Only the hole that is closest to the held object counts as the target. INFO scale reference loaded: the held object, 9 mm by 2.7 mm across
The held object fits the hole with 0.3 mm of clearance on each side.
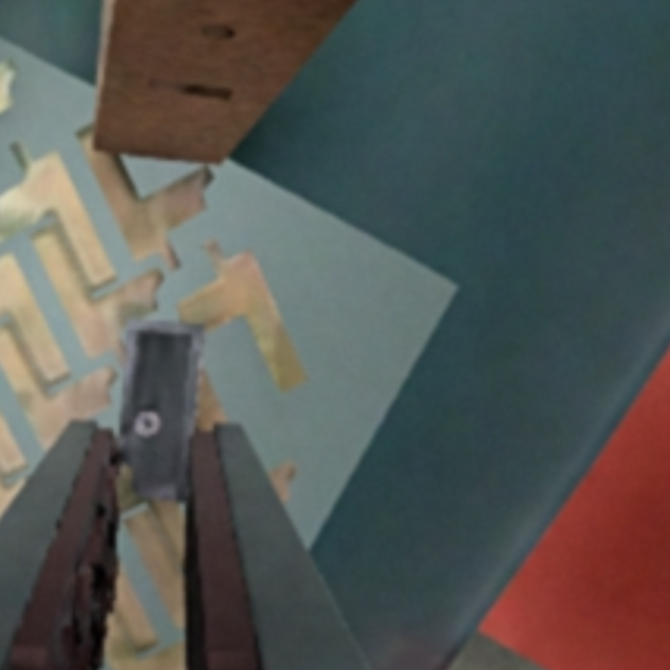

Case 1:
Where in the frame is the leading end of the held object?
(166, 321)

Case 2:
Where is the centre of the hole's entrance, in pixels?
(189, 89)

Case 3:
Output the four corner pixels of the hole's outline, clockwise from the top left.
(149, 78), (234, 90), (227, 100), (146, 88)

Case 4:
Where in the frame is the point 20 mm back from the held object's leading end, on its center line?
(151, 490)

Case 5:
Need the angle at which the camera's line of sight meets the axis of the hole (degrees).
72.1°

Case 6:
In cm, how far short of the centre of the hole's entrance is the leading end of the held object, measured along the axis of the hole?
2.60 cm

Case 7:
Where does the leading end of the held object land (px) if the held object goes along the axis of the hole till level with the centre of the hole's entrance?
(190, 79)

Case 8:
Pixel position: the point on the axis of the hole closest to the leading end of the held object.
(166, 322)

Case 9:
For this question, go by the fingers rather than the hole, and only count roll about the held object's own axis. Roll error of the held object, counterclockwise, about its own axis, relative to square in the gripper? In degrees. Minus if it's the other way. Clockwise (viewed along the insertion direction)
6.0

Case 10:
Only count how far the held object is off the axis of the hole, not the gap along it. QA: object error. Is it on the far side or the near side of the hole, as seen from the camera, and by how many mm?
Near side, 3.1 mm

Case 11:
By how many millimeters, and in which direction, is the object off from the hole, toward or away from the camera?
3.1 mm toward the camera

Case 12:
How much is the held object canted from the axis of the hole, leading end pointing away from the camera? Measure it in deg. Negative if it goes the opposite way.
0.5
